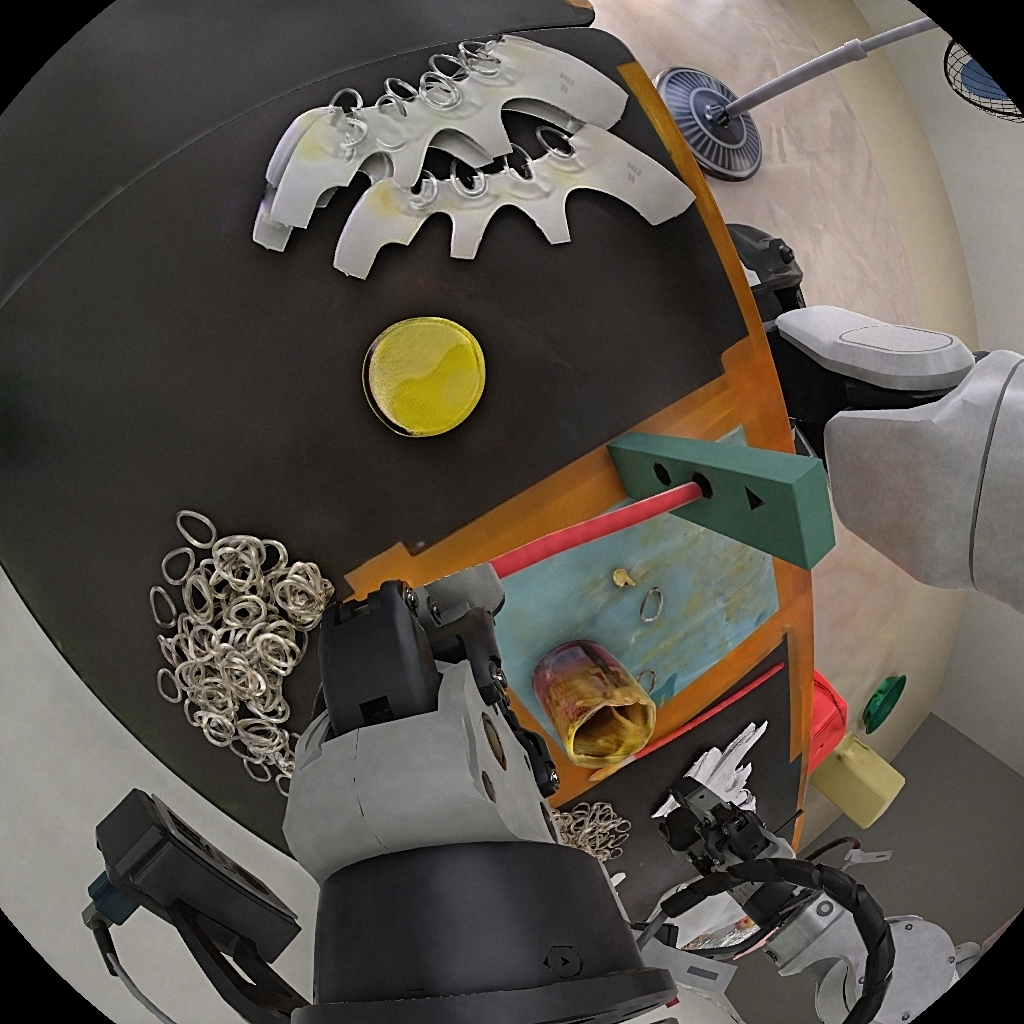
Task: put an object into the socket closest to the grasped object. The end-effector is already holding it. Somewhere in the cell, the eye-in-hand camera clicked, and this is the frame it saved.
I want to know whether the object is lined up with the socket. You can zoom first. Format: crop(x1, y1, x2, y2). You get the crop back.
crop(650, 450, 750, 550)
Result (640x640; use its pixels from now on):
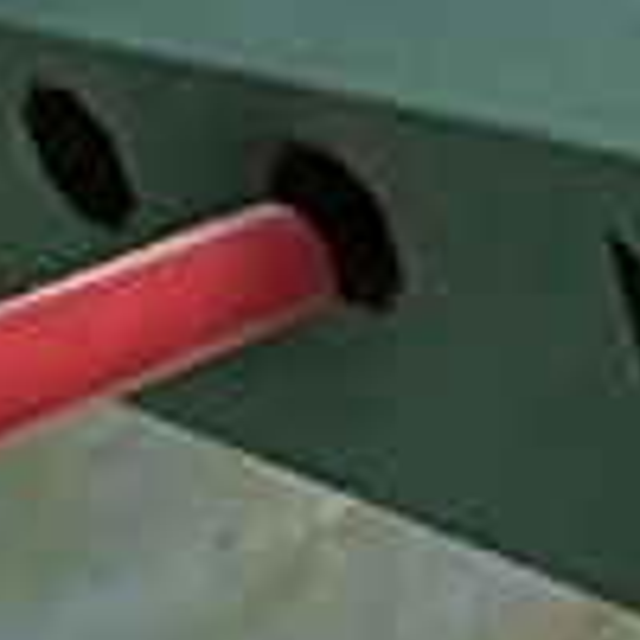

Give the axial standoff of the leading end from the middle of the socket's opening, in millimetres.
1.1 mm

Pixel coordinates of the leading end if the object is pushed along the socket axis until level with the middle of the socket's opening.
(308, 246)

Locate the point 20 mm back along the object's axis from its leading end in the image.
(90, 354)

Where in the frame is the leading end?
(298, 253)

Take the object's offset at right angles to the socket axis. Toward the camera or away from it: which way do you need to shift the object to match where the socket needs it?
Toward

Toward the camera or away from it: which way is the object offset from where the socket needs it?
Away

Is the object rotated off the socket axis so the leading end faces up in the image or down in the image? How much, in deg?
Down, 7°

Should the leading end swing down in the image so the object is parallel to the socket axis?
No

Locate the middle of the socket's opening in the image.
(334, 226)

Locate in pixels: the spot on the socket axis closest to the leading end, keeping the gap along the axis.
(324, 233)

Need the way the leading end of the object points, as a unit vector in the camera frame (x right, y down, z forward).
[0.91, -0.38, 0.17]

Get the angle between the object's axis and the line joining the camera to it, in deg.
57°

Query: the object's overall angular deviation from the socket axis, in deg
9°
